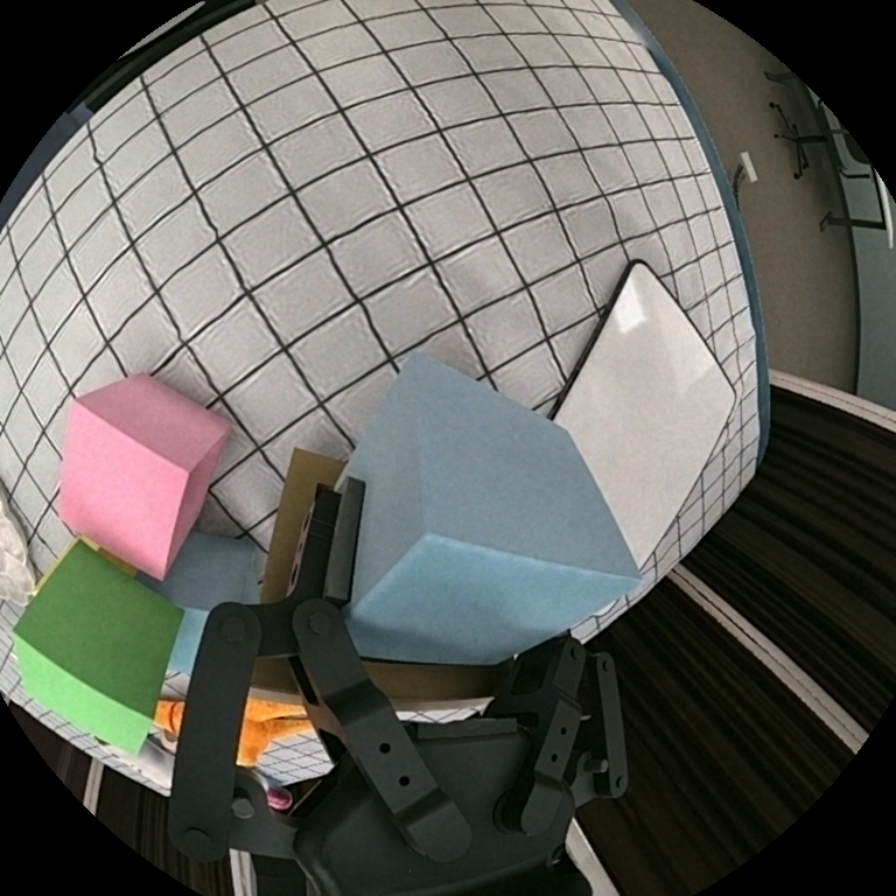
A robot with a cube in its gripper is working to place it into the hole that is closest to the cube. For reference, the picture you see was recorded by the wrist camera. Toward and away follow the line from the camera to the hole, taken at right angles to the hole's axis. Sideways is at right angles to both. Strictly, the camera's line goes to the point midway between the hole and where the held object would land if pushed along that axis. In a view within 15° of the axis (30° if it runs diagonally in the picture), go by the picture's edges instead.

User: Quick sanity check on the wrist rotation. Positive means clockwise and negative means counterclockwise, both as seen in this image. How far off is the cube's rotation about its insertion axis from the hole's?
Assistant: 2°
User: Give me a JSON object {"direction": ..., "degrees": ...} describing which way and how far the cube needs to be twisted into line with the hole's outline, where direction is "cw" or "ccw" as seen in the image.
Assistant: {"direction": "ccw", "degrees": 2}
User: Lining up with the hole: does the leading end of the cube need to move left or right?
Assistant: left
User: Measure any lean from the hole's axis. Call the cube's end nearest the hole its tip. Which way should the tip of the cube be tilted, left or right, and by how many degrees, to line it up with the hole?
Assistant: Right, 2 degrees
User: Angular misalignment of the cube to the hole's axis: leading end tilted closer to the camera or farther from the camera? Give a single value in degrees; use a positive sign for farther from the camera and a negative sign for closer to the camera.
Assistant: -4
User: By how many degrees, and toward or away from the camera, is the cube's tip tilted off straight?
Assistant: 4 degrees, toward the camera.
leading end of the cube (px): (409, 577)
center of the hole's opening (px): (397, 574)
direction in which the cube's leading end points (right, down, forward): [-0.52, 0.68, 0.51]
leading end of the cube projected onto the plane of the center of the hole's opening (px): (404, 583)
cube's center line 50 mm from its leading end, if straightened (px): (476, 505)
